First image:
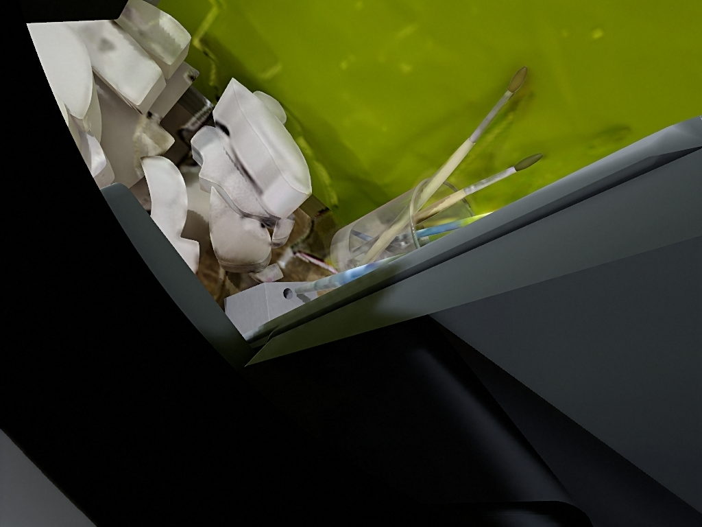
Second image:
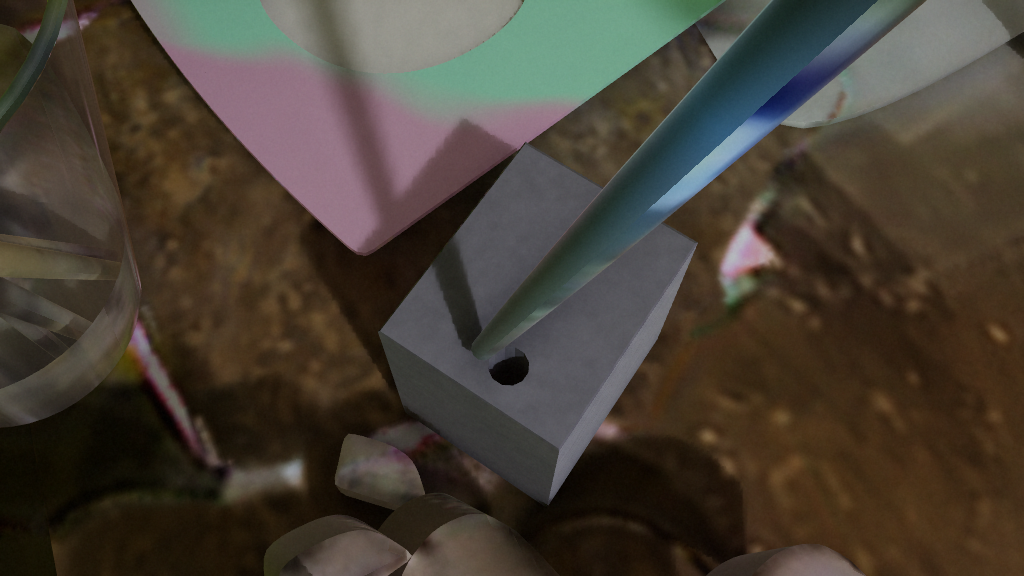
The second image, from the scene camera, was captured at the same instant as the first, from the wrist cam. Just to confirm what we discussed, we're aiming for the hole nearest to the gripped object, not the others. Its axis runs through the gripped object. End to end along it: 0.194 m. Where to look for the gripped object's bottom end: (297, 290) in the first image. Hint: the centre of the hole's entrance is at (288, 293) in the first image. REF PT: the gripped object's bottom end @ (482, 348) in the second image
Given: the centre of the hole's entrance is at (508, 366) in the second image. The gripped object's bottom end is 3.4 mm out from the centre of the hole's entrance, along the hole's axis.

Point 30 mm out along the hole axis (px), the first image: (322, 282)
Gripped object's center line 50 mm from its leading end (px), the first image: (336, 281)
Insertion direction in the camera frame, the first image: [-0.66, 0.24, 0.71]
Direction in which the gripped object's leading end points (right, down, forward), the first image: [-0.44, 0.13, 0.89]
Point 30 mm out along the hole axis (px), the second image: (509, 288)
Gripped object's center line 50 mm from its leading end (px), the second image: (613, 227)
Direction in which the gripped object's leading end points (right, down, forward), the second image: [-0.29, 0.30, 0.91]
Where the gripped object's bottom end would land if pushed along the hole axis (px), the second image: (483, 356)
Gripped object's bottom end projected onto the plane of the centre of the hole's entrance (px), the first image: (294, 291)
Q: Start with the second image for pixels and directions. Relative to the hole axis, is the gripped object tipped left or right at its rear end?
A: Right
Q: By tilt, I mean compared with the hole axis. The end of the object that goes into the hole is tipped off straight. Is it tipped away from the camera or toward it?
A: away
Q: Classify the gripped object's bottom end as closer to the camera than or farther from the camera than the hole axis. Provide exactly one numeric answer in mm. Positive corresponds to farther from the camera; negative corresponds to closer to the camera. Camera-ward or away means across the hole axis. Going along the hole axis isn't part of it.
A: 2
